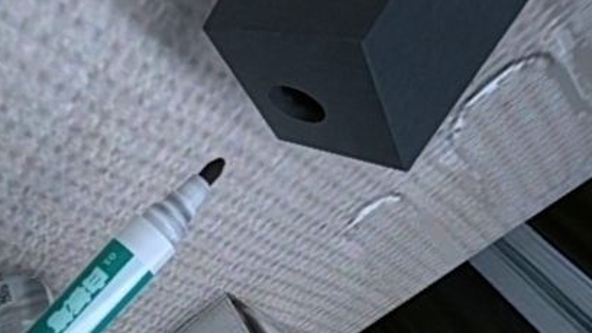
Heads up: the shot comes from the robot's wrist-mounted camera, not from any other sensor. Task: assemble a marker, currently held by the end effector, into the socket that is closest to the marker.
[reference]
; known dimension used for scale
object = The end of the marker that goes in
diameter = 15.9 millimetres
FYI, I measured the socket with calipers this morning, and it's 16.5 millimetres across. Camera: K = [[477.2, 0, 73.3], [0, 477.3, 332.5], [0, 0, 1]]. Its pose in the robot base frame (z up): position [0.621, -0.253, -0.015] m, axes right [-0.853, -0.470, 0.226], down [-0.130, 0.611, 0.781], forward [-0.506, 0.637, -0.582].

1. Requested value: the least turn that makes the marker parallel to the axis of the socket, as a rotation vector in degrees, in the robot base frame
[3, -6, 11]
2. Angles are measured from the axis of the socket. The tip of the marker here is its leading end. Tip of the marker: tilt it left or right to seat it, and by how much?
Left by 12°
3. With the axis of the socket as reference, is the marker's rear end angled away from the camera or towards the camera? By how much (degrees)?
6° towards
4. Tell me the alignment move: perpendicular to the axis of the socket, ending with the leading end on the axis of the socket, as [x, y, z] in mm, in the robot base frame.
[-7.4, -0.5, 4.9]
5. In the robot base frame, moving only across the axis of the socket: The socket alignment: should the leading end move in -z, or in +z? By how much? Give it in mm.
4.9 mm +z
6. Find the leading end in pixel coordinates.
x=223, y=159
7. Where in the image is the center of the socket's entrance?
x=295, y=104
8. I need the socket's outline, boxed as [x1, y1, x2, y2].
[267, 85, 325, 122]
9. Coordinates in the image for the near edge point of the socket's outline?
x=304, y=93
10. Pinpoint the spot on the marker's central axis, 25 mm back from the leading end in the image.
x=159, y=228
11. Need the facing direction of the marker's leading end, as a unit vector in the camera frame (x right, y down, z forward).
[0.68, -0.73, -0.11]
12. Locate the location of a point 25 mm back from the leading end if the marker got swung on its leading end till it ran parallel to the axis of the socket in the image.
x=173, y=240
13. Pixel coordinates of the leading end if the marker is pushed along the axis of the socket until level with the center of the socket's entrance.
x=267, y=86
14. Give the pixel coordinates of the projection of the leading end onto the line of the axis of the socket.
x=250, y=176
